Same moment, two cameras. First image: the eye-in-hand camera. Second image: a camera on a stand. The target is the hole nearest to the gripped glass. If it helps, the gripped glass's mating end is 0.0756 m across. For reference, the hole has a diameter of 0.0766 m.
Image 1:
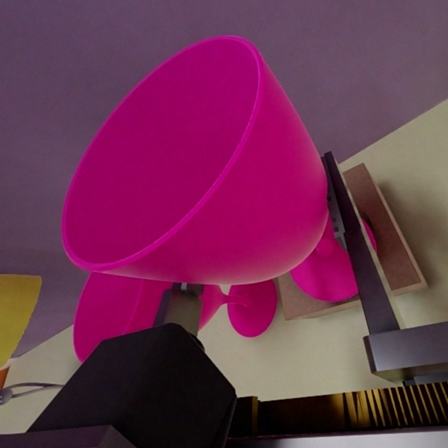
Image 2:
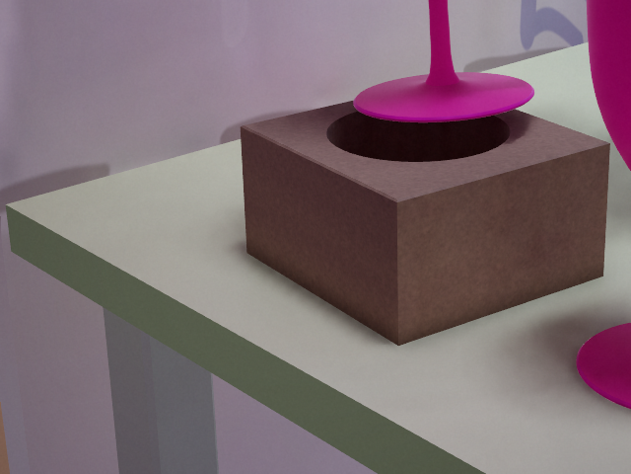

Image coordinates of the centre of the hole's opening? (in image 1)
(329, 237)
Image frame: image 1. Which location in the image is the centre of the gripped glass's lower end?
(327, 249)
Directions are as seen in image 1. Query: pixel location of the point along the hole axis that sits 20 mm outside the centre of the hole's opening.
(320, 232)
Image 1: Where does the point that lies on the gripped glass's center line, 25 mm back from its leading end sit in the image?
(317, 242)
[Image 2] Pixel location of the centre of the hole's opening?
(417, 131)
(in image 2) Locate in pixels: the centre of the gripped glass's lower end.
(443, 98)
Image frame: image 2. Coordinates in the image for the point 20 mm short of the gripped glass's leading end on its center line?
(440, 51)
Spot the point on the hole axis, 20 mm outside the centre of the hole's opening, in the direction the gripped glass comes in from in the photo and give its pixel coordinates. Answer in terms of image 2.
(417, 84)
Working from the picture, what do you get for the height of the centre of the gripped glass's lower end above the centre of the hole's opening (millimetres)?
11.8
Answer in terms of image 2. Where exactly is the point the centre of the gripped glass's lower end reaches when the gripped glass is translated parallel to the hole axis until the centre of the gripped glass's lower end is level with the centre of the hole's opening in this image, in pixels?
(443, 125)
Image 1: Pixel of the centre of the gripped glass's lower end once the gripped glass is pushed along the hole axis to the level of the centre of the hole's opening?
(333, 252)
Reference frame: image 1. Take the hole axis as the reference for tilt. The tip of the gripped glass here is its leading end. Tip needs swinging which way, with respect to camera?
Toward the camera.
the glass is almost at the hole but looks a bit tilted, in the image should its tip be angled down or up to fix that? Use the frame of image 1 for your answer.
its tip should be angled up.
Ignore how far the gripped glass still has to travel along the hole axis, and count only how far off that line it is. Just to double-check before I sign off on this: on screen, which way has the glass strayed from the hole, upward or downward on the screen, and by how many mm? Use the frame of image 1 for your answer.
Downward, 9.7 mm
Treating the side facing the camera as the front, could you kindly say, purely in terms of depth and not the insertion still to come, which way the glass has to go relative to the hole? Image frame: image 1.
Toward the back
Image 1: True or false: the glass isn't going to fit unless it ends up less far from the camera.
False
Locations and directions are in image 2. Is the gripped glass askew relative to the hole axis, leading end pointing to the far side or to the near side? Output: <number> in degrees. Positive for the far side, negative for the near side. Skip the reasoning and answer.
-3
